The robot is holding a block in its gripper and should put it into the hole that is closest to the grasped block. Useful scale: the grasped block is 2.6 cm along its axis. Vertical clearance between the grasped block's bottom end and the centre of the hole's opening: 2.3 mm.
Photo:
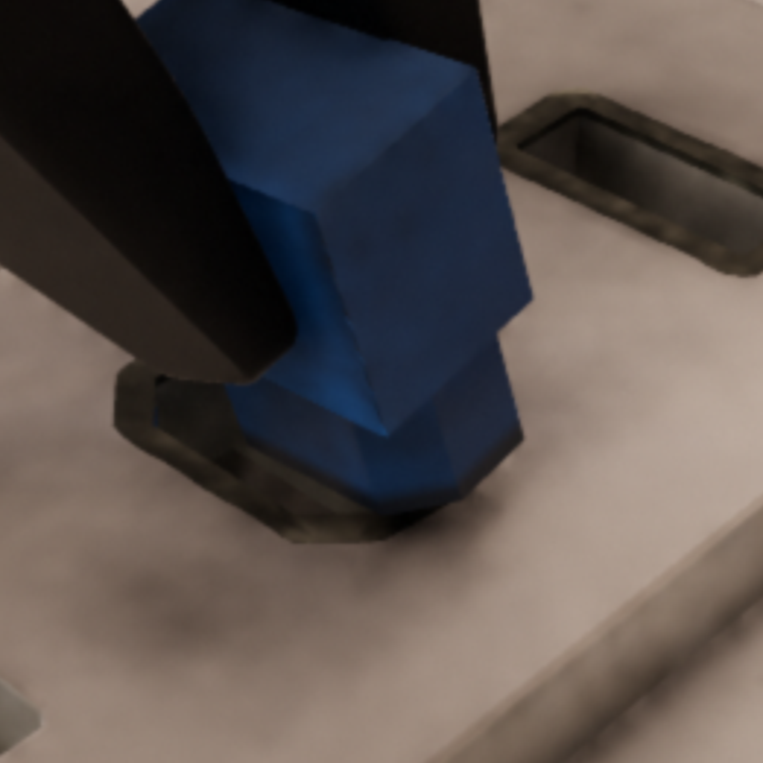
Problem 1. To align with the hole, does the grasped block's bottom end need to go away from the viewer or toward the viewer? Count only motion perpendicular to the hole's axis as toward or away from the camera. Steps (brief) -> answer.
Leading end at (363, 432), hole at (279, 430)
Gap along the axis ≈ 2.3 mm
Pushed straight in, it lands at (362, 462)
Its miss has a component of 31.7 px toward the viewer
Scale that way ≈ 10.71 px/mm
Offset = 31.7 / 10.71 = 3.0 mm
Answer: away

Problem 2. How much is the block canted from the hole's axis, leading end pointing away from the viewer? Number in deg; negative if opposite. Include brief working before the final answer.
If it were straight, the block would be seen about 51° from end-on
It's seen about 47° from end-on
Its top leans 51 - 47 = 4° toward the viewer, so its leading end points away from the viewer
Answer: +4

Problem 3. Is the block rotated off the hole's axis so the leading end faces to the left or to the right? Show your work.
Leading end at (363, 432)
20 mm back along its center line: (276, 167)
If it were straight, that would be at (370, 139)
The difference has a component of 93.4 px to the left
At about 19.03 px/mm, that's 93.4 / 19.03 = 4.9 mm
Its top leans asin(4.9 / 20) = 14° that way, so its leading end points to the right
Answer: right

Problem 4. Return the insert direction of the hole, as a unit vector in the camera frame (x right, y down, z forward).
[0.05, 0.74, 0.67]
